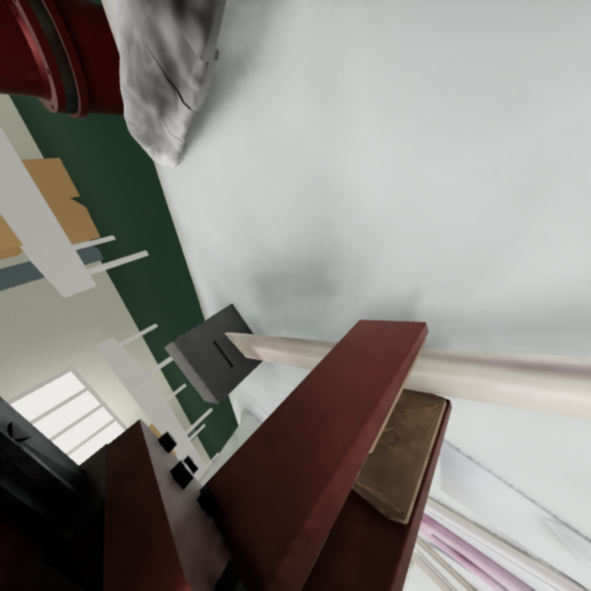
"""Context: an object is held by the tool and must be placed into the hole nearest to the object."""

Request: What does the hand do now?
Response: Tilt the object's rear end 13° up in the image and 4° toward the camera, pivoting on its leading end. Turn it 10° clockwise, as seen from its rear end. Move the object 4 mm down in the image and 3 mm toward the camera. Then push it straight in.

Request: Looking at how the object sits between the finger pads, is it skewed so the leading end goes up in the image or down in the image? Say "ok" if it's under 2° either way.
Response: ok

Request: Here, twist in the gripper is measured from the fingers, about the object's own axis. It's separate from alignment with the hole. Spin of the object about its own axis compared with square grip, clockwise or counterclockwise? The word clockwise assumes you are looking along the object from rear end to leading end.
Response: Counterclockwise
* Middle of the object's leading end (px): x=235, y=345
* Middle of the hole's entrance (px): x=223, y=354
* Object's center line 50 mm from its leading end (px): x=281, y=350
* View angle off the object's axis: 30°
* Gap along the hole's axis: 18 mm
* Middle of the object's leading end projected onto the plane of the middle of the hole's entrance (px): x=226, y=348
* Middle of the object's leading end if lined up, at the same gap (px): x=232, y=352
